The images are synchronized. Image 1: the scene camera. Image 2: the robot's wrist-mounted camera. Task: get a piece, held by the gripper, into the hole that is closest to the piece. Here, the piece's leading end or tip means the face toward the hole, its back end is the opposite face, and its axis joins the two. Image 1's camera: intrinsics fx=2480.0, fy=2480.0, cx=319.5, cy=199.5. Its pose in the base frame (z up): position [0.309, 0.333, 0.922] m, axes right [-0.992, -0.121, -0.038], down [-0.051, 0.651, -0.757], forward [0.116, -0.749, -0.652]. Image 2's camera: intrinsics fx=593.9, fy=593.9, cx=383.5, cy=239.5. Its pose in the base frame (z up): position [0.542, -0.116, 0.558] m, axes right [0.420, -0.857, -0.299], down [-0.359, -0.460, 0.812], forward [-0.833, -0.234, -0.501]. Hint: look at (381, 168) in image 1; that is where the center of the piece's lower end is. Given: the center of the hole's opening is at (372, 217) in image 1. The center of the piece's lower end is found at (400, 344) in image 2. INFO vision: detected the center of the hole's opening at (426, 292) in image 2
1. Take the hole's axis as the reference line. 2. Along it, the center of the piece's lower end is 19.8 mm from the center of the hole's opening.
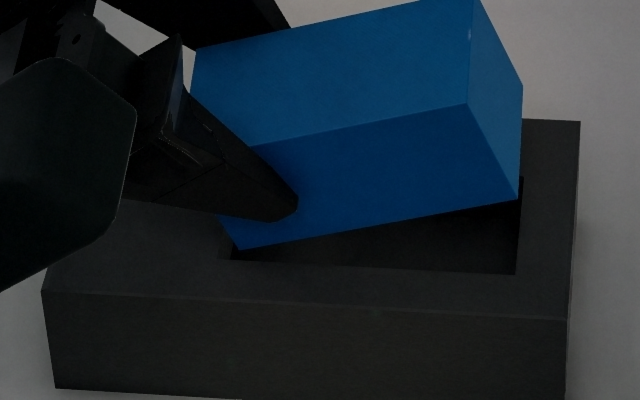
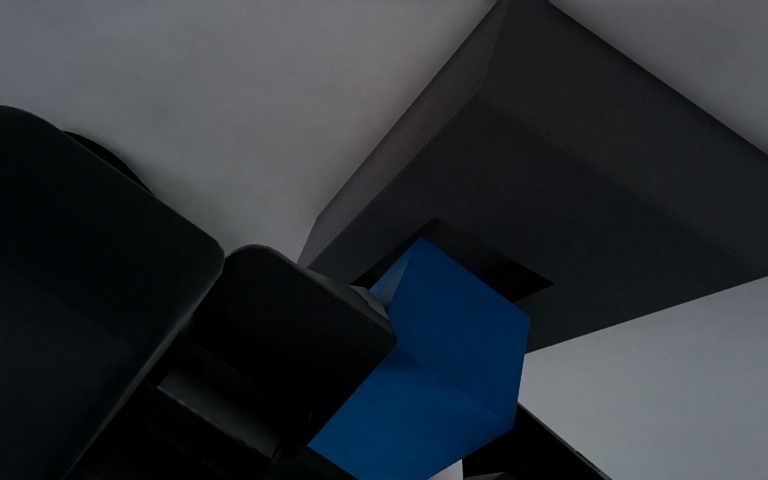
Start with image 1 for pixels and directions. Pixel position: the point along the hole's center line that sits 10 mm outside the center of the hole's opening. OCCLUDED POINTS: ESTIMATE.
(371, 189)
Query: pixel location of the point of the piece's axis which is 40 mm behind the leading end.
(325, 74)
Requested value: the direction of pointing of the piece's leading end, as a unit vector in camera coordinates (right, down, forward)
[0.38, 0.61, 0.70]
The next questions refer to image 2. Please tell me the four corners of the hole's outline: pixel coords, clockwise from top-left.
(331, 299), (435, 216), (555, 283), (421, 344)
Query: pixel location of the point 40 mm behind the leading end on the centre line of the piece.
(360, 446)
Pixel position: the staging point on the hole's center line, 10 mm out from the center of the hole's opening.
(418, 318)
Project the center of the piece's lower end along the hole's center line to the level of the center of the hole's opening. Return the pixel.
(416, 292)
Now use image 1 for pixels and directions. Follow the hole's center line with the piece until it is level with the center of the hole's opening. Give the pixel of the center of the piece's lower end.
(382, 223)
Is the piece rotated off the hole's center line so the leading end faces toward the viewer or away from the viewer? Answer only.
away
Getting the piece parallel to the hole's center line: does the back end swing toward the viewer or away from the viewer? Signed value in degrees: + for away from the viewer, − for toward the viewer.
8
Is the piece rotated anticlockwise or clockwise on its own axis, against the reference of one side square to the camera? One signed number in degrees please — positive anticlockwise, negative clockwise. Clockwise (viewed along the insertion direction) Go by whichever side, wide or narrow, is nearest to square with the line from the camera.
-27
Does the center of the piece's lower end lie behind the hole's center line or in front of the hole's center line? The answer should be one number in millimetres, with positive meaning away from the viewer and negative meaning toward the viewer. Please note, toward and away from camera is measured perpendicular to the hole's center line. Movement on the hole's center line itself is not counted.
-3
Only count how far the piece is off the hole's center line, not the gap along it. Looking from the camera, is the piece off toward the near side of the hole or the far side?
Near side
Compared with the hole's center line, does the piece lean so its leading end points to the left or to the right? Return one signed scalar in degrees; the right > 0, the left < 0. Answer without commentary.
20
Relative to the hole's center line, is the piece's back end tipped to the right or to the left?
left
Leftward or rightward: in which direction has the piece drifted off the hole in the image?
Rightward
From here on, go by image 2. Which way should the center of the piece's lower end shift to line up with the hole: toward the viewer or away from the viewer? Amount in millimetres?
toward, 2 mm
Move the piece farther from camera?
No
